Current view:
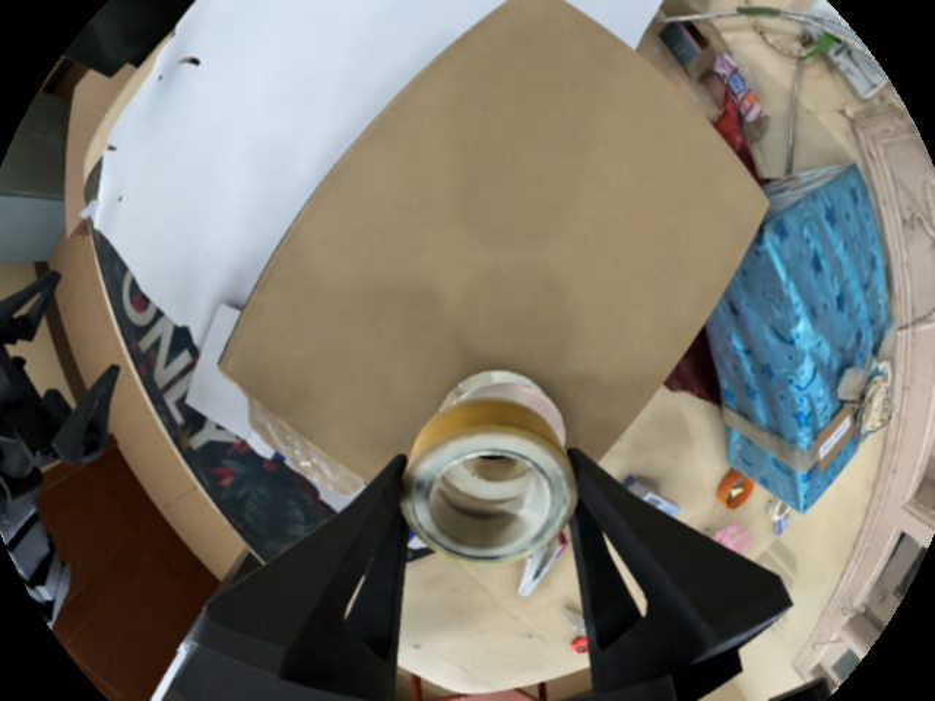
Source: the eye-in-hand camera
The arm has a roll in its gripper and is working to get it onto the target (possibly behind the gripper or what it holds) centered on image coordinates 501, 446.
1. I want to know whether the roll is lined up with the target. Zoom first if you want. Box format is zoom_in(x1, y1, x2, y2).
zoom_in(310, 310, 590, 590)
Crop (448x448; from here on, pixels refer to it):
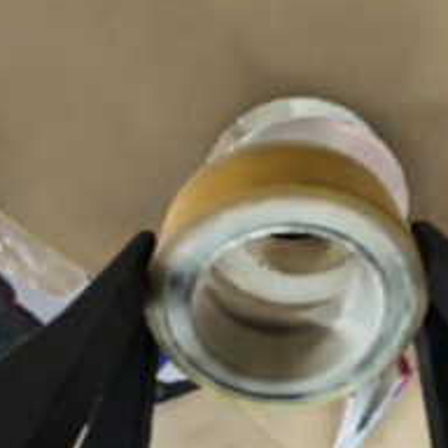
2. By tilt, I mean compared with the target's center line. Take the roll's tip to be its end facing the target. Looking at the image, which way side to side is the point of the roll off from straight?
Right
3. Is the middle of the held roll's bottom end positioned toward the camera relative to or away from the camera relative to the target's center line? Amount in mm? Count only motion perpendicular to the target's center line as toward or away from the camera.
Toward, 5 mm
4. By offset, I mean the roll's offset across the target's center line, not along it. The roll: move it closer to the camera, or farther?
Farther
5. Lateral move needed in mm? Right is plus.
7 mm
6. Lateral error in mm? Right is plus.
-7 mm
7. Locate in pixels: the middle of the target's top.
(306, 218)
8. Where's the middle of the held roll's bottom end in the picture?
(283, 251)
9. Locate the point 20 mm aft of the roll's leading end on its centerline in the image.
(287, 306)
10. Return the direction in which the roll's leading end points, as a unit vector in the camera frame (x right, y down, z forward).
[0.02, -0.20, 0.98]
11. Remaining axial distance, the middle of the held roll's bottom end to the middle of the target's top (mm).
21 mm
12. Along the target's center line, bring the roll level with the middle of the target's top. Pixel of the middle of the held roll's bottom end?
(275, 209)
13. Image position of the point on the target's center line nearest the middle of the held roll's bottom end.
(319, 261)
